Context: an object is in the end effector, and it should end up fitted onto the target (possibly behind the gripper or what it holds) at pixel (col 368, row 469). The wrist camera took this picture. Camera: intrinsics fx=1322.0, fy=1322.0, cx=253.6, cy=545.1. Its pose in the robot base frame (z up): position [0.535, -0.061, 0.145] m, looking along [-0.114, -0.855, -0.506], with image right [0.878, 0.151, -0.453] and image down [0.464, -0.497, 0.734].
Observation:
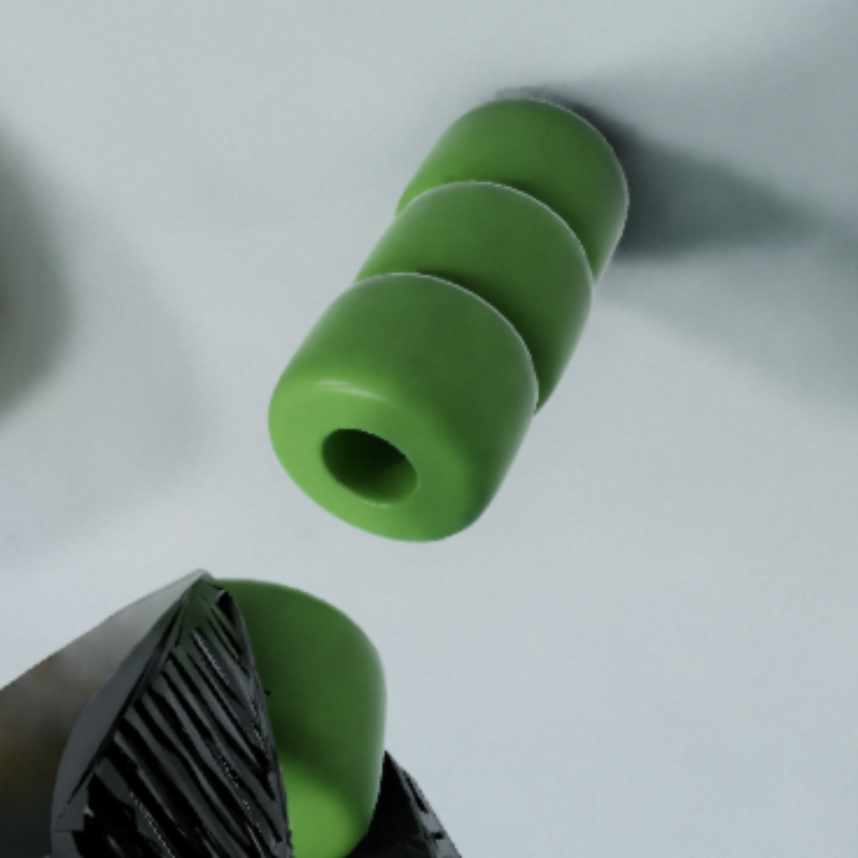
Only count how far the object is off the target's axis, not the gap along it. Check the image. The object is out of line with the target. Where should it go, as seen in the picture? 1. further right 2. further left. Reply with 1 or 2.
1

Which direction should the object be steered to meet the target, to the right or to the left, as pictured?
It should be steered to the right.

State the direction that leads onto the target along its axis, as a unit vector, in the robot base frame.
[0.00, 0.00, -1.00]

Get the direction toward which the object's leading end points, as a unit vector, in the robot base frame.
[-0.29, -0.13, -0.95]

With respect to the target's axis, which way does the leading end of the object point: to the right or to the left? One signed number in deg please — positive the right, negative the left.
-16

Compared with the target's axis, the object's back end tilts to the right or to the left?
Right

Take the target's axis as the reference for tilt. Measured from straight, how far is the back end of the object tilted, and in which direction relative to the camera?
10°, toward the camera

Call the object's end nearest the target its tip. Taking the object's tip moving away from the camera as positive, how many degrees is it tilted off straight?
10°

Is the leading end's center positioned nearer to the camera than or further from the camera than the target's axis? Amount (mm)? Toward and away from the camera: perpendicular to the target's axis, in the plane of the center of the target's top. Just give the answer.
Further, 0.5 mm

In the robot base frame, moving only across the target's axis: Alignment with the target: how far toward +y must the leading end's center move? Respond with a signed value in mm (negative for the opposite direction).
0.4

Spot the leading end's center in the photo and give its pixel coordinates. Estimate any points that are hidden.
[254, 651]

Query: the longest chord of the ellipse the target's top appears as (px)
233 px

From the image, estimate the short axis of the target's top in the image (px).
137 px

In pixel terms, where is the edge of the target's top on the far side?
[335, 524]

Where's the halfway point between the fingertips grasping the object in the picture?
[263, 674]

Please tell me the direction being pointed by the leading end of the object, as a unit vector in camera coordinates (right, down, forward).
[0.15, -0.76, 0.63]

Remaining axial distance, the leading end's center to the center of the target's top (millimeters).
26.5 mm

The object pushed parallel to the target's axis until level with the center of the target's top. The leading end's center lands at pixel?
[361, 468]
